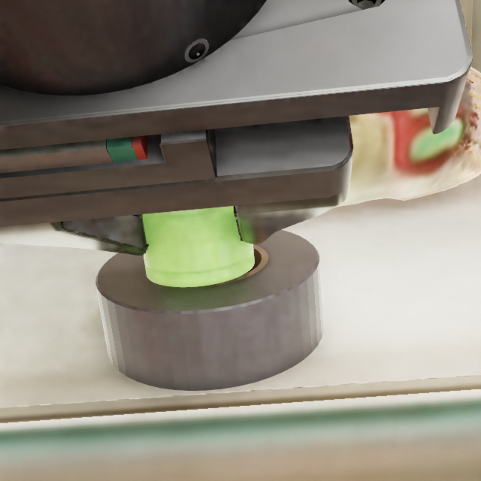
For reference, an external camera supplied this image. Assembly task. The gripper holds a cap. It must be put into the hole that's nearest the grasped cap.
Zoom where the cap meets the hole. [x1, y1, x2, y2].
[50, 140, 300, 390]
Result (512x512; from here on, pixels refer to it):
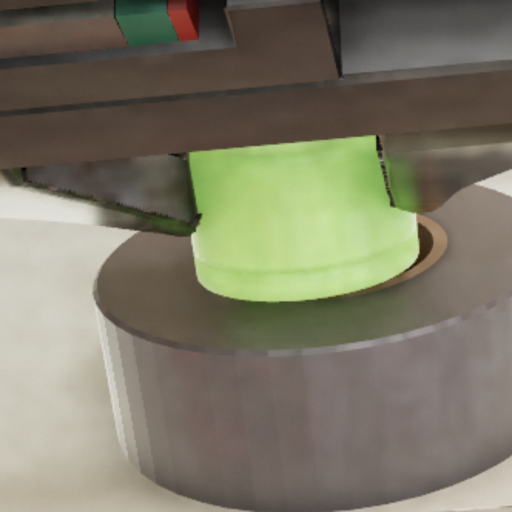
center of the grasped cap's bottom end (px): (308, 263)
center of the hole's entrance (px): (322, 250)
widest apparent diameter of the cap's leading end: 223 px
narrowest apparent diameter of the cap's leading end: 75 px
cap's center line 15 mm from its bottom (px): (295, 155)
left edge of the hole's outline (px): (211, 263)
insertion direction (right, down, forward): [0.09, 0.93, 0.35]
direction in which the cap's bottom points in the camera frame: [0.10, 0.95, 0.30]
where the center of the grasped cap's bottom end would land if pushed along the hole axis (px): (312, 295)
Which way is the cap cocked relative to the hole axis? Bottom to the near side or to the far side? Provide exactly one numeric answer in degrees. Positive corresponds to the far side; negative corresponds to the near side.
-3
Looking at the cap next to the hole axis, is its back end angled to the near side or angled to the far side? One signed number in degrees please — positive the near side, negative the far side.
-3
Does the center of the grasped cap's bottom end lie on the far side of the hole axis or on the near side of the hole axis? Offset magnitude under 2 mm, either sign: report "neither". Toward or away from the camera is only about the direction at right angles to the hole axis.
near side
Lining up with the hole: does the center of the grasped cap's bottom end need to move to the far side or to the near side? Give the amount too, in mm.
far side, 16.0 mm
